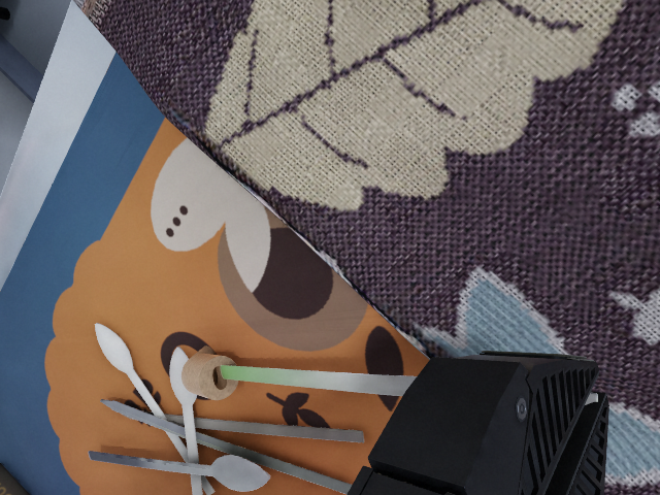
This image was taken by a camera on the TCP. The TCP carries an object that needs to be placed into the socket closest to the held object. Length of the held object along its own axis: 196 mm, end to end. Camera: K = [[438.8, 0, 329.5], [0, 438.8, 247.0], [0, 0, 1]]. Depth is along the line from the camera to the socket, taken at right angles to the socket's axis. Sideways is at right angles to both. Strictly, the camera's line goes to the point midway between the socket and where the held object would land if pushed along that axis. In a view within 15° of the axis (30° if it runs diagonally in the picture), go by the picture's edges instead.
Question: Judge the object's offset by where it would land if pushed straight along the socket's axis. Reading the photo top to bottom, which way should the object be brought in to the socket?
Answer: Toward the bottom
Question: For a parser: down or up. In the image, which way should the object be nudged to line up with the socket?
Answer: down
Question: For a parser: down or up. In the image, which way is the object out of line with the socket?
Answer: up
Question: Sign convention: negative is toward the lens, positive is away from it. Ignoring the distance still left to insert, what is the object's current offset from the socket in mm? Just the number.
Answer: -2.2
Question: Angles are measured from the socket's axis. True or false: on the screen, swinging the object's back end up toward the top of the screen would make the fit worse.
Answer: True
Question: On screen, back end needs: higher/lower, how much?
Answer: Lower, 4°
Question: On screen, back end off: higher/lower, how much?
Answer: Higher, 4°
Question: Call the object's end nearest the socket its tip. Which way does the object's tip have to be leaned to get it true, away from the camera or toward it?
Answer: Away
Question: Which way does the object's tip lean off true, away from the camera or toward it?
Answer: Toward
